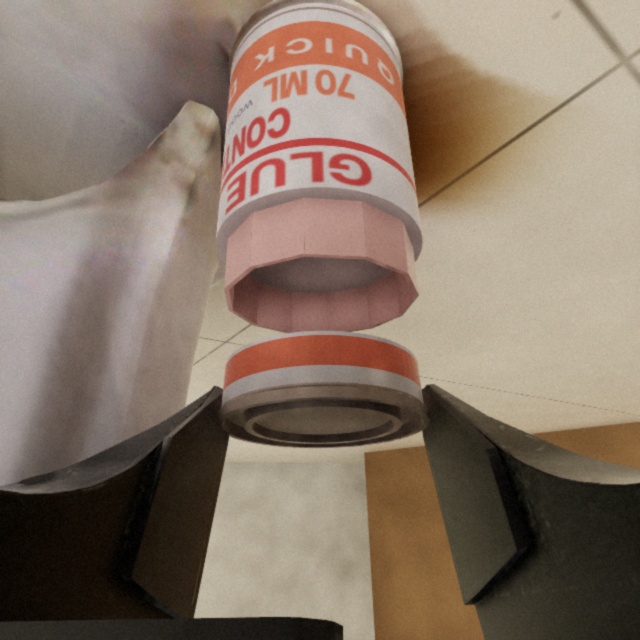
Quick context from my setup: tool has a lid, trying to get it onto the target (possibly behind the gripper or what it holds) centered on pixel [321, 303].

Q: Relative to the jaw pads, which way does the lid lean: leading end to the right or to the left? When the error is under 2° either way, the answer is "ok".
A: ok

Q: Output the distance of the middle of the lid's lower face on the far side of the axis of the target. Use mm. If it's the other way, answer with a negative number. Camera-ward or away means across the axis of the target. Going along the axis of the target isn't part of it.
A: +23.9

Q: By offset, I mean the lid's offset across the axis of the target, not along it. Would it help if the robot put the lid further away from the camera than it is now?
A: No

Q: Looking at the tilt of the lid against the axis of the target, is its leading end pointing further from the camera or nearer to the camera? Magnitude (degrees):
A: 6° further

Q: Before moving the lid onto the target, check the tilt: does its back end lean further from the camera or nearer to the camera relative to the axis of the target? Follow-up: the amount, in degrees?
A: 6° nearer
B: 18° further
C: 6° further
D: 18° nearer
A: A

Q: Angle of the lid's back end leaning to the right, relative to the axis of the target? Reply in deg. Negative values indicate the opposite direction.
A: 0

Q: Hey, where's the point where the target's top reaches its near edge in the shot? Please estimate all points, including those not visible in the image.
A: [320, 253]

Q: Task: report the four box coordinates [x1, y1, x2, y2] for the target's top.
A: [224, 254, 417, 335]

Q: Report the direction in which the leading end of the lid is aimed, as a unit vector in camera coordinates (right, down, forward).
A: [-0.02, -0.88, 0.47]

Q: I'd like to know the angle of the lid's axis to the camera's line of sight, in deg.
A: 70

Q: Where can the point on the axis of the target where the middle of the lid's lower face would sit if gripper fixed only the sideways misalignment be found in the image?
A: [322, 352]

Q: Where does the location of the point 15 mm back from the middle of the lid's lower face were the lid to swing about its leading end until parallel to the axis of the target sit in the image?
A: [323, 414]

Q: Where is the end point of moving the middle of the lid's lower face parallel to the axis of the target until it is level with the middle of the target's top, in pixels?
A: [321, 329]

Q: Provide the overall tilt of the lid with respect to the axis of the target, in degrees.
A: 6
